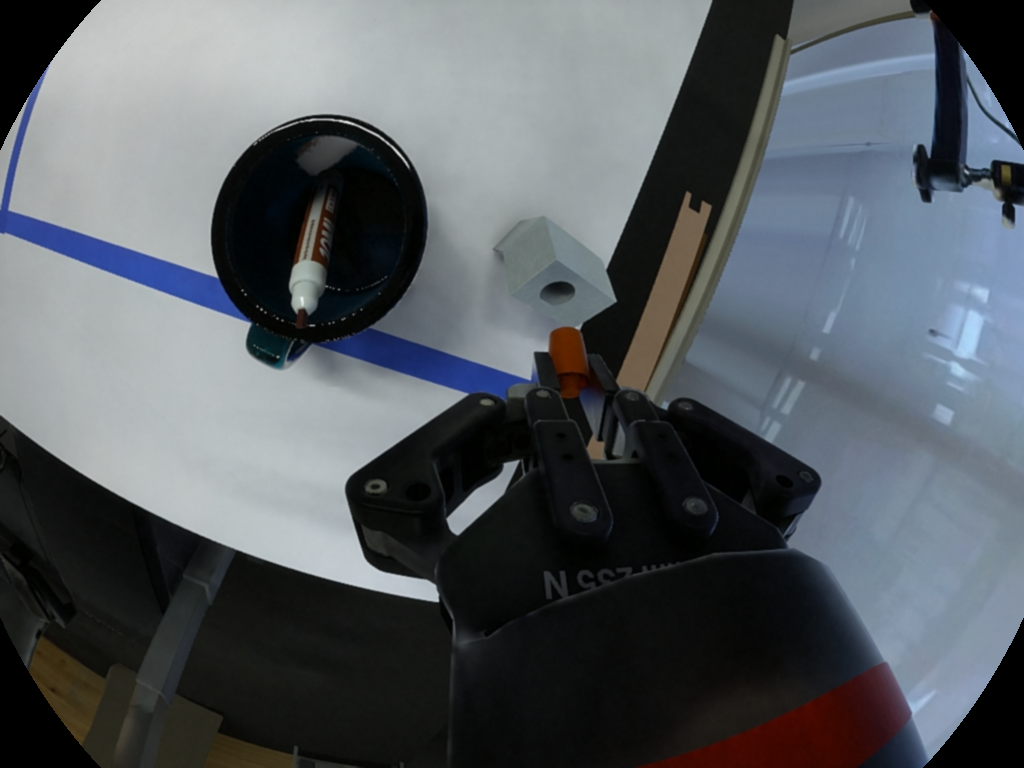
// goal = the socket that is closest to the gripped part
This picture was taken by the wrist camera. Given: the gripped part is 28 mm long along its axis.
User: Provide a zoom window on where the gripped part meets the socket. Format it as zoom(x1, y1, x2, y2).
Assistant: zoom(440, 220, 670, 450)
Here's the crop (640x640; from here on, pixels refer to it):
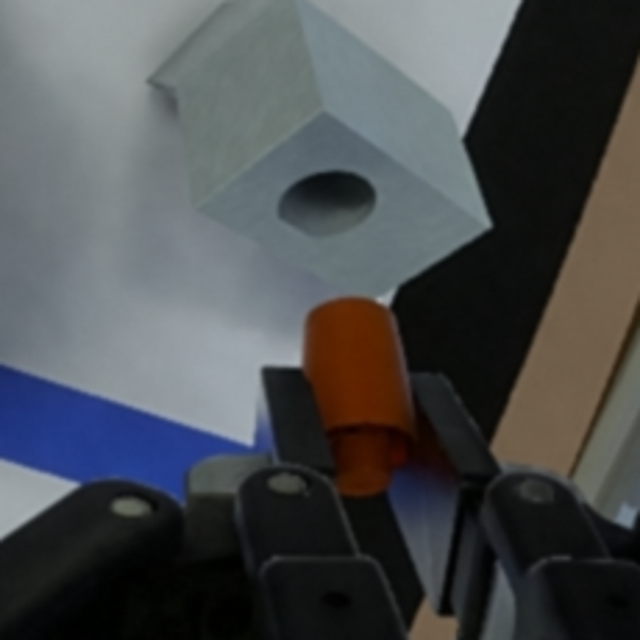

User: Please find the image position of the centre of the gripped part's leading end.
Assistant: (348, 322)

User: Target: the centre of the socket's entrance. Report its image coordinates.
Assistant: (327, 205)

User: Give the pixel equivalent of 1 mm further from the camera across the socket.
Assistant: 3.5

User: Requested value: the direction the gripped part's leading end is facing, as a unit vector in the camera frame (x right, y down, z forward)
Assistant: [0.00, -0.89, 0.45]

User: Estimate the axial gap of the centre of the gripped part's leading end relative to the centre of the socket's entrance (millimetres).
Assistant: 33

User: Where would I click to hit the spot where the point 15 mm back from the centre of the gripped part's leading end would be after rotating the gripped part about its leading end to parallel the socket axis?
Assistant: (366, 402)

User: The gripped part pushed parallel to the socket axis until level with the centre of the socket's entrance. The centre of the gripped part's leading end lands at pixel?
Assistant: (314, 171)

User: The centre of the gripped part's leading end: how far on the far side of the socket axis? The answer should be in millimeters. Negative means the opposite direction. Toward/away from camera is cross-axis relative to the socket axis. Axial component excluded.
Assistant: -10

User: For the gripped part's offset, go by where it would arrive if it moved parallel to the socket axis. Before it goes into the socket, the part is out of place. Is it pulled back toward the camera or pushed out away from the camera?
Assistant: Pulled back

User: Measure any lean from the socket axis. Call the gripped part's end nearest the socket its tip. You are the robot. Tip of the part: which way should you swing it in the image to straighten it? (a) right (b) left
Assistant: b

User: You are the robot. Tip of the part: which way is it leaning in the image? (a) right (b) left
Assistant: a
